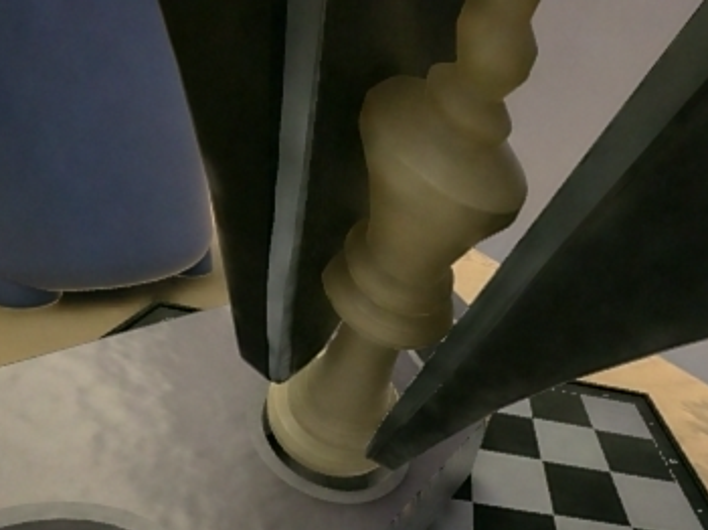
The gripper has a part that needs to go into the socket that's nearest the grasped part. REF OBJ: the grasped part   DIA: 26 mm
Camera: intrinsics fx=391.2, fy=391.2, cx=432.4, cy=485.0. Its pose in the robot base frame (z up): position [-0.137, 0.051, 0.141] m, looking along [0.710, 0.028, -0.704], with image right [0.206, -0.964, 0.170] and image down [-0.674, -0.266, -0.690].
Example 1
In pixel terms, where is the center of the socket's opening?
(336, 429)
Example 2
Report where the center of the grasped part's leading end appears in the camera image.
(337, 417)
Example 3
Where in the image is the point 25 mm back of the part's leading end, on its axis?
(373, 331)
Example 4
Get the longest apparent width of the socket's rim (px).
147
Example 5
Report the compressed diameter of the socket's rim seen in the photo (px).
107
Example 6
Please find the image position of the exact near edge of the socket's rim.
(309, 482)
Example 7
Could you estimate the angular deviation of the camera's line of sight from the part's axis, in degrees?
33
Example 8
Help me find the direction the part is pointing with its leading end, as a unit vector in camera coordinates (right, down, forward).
[-0.42, 0.35, 0.84]
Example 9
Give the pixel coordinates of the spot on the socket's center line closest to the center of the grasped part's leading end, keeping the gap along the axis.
(342, 419)
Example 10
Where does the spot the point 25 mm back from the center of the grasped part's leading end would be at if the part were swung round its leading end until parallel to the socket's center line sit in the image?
(388, 318)
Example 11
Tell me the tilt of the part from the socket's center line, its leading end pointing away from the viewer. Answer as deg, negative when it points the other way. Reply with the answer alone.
10
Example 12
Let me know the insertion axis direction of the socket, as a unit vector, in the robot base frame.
[0.10, 0.37, -0.93]
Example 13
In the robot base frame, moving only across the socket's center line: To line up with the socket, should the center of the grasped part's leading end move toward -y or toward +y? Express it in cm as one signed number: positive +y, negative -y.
-0.09
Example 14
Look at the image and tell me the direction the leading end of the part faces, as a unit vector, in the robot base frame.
[0.27, 0.33, -0.90]
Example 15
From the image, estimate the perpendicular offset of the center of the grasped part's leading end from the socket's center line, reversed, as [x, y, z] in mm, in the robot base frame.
[0.1, -0.9, -0.4]
